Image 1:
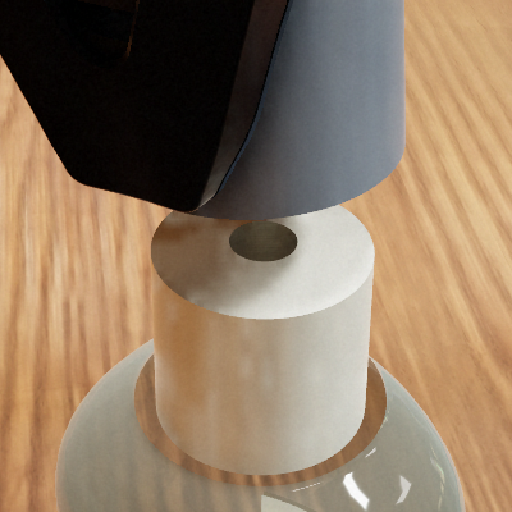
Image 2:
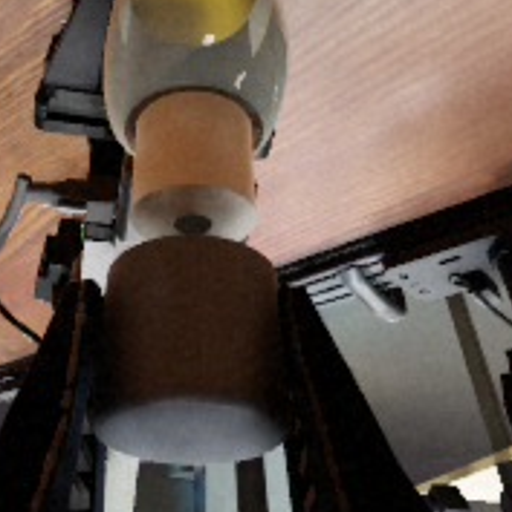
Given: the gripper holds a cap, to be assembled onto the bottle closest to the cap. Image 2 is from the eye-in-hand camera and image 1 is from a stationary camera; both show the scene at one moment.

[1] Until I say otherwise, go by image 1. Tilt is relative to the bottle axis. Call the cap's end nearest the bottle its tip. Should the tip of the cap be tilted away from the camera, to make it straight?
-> Yes
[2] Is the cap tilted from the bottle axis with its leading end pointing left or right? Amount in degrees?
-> 4° right
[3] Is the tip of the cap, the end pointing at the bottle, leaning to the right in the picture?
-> Yes
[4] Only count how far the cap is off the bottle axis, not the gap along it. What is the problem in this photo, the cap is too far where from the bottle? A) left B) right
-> A
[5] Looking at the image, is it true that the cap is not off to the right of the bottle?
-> Yes
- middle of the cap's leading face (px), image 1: (259, 141)
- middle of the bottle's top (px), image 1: (263, 241)
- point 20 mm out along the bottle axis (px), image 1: (265, 88)
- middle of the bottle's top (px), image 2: (193, 224)
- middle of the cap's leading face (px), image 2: (191, 284)
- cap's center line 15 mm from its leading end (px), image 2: (191, 363)
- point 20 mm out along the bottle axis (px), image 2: (192, 319)
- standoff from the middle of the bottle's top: 13.4 mm
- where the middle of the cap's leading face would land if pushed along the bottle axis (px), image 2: (192, 222)
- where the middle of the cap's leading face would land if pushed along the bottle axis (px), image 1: (258, 239)
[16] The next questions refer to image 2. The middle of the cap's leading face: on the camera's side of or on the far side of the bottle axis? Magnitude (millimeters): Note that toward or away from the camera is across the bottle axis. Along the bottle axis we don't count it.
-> 0.7 mm to the camera's side
